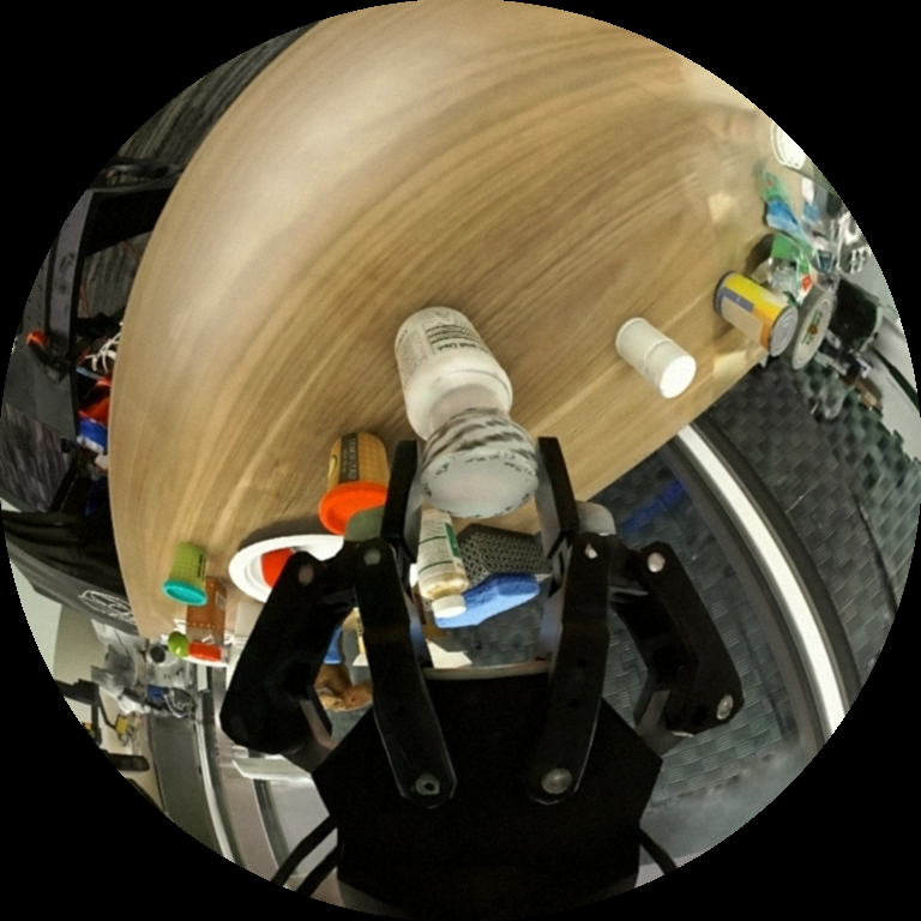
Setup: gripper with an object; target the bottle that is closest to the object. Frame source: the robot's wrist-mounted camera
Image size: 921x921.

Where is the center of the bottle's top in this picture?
(474, 439)

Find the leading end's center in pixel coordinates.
(479, 451)

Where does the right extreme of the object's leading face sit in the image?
(531, 441)

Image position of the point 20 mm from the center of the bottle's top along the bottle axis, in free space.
(491, 479)

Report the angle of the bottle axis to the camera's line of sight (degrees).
47°

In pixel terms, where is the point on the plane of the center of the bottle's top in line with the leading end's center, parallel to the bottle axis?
(473, 438)

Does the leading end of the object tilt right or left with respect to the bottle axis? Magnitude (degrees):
right, 14°

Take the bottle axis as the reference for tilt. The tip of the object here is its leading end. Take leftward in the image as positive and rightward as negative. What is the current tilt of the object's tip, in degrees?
-14°

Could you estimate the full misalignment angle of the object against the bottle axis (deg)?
15°
